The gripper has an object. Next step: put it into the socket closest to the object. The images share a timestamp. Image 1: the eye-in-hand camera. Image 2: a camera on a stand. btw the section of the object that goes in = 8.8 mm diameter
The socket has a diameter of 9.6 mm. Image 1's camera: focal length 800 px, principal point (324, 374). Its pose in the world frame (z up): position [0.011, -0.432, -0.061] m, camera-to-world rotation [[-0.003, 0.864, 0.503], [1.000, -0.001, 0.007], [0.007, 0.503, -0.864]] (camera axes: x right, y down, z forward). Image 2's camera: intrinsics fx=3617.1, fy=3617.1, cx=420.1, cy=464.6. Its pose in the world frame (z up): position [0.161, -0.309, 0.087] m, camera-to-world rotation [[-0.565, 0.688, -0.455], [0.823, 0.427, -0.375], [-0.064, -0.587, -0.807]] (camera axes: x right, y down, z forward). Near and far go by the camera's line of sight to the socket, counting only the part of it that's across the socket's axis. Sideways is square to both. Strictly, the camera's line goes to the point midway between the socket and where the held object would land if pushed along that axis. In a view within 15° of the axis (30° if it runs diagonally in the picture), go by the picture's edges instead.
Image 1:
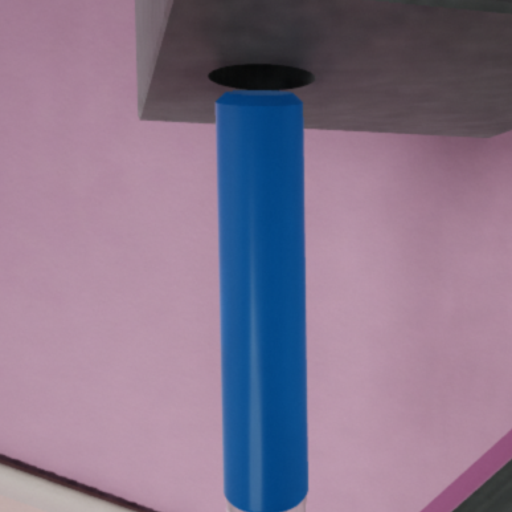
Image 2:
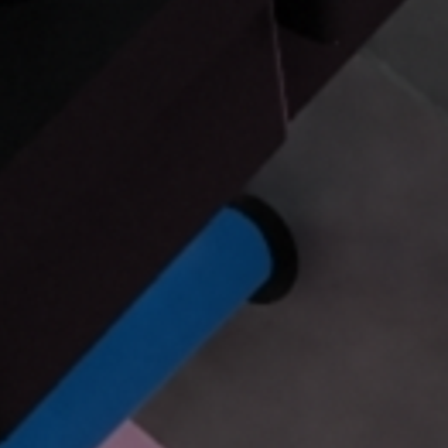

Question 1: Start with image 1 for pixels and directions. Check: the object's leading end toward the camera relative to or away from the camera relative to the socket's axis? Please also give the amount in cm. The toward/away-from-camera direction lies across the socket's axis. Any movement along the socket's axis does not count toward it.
toward, 0.16 cm
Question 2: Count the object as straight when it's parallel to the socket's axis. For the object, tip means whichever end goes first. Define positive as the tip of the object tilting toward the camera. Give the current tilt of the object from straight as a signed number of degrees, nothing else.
17
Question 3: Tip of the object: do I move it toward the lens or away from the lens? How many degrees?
Away from the lens, 17°
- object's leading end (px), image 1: (259, 92)
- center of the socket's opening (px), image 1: (262, 78)
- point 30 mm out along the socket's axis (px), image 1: (265, 407)
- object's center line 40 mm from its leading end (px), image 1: (265, 484)
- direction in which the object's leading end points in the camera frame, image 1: [0.01, -0.92, -0.40]
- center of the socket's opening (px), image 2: (249, 248)
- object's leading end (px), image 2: (238, 238)
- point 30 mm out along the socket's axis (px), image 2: (15, 392)
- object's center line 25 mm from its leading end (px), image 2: (40, 426)
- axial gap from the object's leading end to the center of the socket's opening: 0.16 cm
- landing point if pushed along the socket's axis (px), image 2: (250, 230)
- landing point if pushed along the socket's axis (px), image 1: (259, 73)
